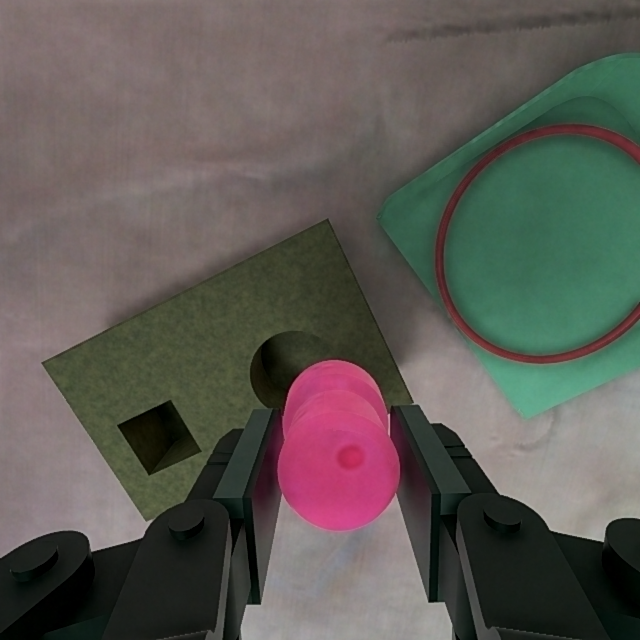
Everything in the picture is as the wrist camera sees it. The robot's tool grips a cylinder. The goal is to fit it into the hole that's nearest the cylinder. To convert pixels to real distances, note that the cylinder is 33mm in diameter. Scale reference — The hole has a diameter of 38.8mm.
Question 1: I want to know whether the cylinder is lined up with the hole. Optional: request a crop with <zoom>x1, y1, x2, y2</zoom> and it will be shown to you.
<zoom>220, 280, 490, 550</zoom>
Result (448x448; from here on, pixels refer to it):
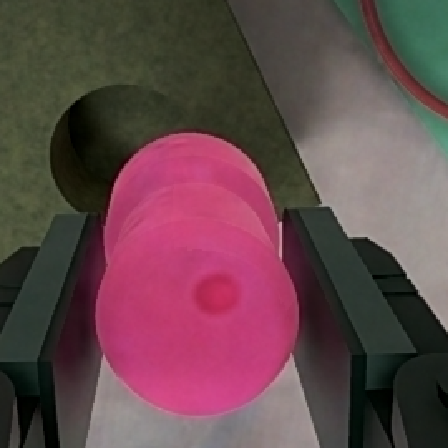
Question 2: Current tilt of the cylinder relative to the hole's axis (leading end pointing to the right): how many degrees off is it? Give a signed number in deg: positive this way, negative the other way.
1
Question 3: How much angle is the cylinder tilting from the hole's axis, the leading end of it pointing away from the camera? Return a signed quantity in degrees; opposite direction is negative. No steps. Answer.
4
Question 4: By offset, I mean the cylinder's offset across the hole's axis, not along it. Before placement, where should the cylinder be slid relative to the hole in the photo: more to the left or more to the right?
It should be slid more to the left.
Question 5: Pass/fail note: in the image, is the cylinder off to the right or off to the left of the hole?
Off to the right
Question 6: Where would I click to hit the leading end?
(189, 207)
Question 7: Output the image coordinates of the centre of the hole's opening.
(125, 158)
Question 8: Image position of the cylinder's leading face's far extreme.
(184, 280)
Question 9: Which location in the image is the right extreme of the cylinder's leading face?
(266, 212)
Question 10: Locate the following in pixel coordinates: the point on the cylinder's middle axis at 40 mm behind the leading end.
(195, 304)
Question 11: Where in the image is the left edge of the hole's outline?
(49, 153)
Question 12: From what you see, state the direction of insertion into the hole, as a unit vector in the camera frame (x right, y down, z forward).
[0.00, -0.19, 0.98]
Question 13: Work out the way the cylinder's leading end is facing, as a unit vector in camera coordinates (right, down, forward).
[0.02, -0.12, 0.99]
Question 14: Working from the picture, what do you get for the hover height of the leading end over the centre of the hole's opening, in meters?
0.0281 m
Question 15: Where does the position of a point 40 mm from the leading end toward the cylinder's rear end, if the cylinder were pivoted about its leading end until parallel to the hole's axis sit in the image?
(198, 322)
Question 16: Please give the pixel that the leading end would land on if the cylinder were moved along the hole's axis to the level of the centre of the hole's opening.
(185, 161)
